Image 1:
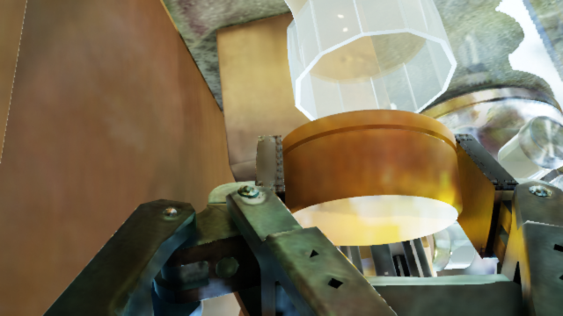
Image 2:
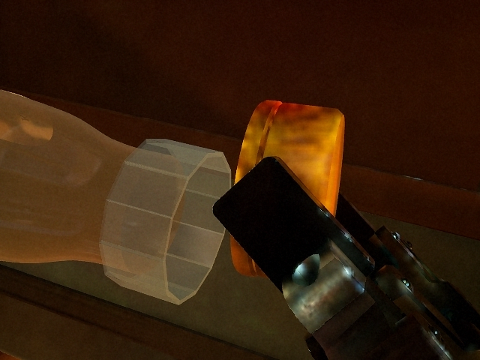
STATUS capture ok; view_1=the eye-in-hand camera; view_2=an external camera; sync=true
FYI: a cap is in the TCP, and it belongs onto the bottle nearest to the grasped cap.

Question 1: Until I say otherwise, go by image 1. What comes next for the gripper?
Swing the cap's tail end 7° right and 3° towards the camera, pivoting on its leading end. Shift the cap 7.5 mm right and 14.0 mm towards the camera. Then slide it straight on.
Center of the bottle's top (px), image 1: [373, 86]
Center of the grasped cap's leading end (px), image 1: [363, 150]
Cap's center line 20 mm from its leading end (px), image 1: [368, 211]
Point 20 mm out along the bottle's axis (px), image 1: [388, 143]
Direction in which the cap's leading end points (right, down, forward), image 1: [-0.01, -0.91, 0.42]
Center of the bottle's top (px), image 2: [201, 227]
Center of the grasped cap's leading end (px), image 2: [253, 186]
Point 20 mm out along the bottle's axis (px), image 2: [263, 244]
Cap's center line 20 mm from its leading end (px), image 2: [320, 196]
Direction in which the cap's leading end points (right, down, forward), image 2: [-0.97, -0.13, 0.22]
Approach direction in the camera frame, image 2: [-0.92, -0.23, 0.31]
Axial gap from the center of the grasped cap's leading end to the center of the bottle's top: 12.5 mm
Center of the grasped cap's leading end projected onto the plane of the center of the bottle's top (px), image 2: [216, 177]
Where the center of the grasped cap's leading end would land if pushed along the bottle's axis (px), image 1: [355, 117]

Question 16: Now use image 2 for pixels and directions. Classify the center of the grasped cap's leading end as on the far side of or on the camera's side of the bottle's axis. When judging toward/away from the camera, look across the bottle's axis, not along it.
Far side

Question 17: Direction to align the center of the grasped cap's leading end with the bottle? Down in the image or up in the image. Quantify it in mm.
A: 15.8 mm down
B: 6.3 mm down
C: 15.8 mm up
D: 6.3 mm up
A

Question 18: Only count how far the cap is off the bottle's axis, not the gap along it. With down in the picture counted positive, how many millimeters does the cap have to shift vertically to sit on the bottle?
15.8 mm
